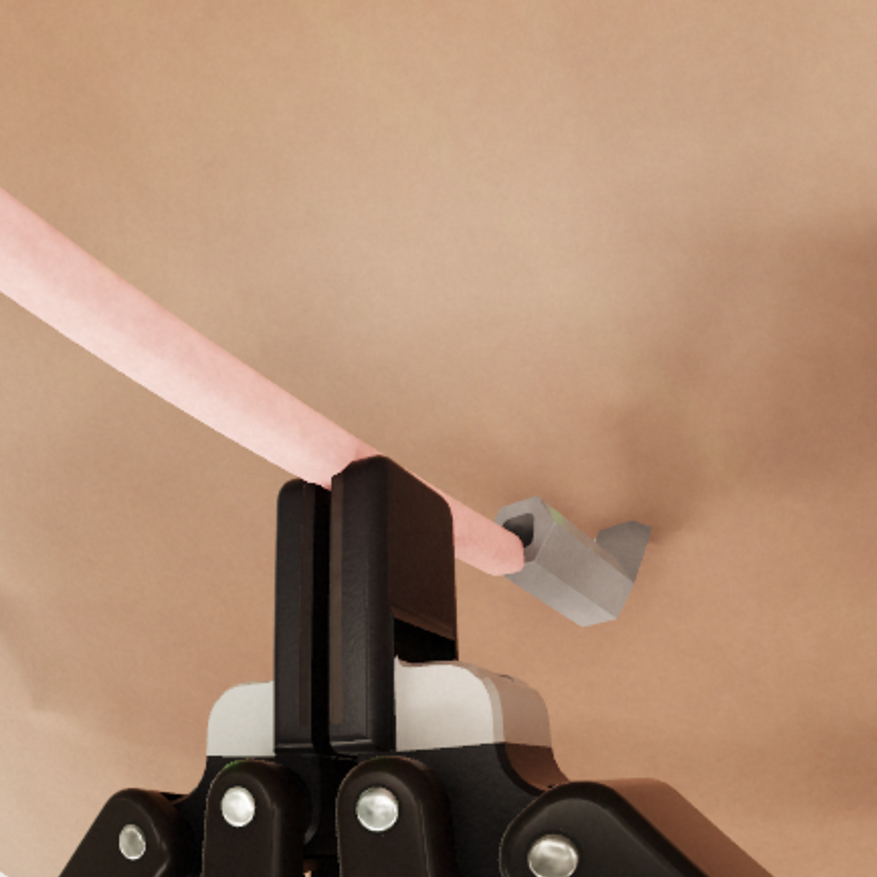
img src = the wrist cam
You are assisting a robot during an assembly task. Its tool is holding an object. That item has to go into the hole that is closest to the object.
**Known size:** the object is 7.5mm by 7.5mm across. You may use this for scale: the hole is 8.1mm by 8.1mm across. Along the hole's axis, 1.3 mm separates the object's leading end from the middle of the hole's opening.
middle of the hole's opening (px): [517, 532]
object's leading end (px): [509, 558]
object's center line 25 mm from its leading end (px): [453, 528]
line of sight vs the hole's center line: 45.3 deg
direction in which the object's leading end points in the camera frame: [0.45, 0.54, 0.71]
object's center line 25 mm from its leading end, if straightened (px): [428, 500]
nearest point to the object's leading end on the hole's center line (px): [513, 530]
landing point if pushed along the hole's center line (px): [513, 560]
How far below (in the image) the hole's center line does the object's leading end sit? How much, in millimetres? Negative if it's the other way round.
5.0
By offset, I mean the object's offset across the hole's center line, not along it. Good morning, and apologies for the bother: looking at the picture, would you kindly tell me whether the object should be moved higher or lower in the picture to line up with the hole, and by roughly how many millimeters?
Higher, by 5.0 mm
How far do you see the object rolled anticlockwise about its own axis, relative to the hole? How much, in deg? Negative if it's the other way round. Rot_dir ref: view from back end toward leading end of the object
0.7
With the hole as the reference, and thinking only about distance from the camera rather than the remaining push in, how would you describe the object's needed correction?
Further from the camera
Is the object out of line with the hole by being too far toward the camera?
Yes
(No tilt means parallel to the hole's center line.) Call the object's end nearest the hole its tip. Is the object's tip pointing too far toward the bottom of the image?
No
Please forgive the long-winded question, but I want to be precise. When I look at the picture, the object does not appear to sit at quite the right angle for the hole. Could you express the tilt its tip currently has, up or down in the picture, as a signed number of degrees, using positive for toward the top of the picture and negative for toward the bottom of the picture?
+2.7°
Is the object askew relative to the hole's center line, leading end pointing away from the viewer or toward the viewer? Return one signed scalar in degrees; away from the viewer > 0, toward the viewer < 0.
19.5
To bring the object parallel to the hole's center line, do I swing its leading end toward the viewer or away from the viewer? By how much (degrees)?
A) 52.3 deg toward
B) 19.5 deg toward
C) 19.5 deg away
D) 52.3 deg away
B
